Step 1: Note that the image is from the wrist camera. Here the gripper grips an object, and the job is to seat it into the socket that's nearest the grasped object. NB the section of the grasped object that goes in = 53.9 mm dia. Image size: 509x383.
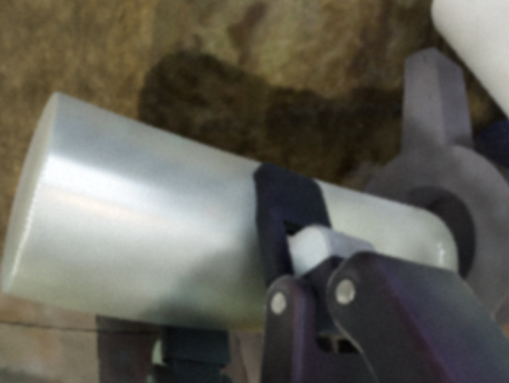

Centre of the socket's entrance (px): (420, 246)
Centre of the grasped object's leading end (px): (405, 268)
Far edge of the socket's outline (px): (373, 241)
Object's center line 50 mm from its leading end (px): (322, 259)
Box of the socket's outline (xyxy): [372, 185, 475, 307]
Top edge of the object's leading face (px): (414, 208)
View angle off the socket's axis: 34°
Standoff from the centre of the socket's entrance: 4.0 mm
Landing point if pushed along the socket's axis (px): (410, 268)
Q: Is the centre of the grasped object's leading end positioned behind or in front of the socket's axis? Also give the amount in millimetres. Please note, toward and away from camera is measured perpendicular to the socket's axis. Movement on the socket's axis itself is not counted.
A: Behind, 3.5 mm
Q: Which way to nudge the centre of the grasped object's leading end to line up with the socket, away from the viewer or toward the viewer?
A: Toward
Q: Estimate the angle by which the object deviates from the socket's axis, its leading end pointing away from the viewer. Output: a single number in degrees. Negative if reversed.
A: -1
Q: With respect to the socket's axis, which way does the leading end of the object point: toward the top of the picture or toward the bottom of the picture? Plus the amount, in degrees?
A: 0°
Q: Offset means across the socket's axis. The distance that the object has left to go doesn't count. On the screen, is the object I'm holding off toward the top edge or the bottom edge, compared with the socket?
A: bottom
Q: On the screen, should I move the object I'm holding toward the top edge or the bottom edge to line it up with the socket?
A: top
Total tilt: 1°
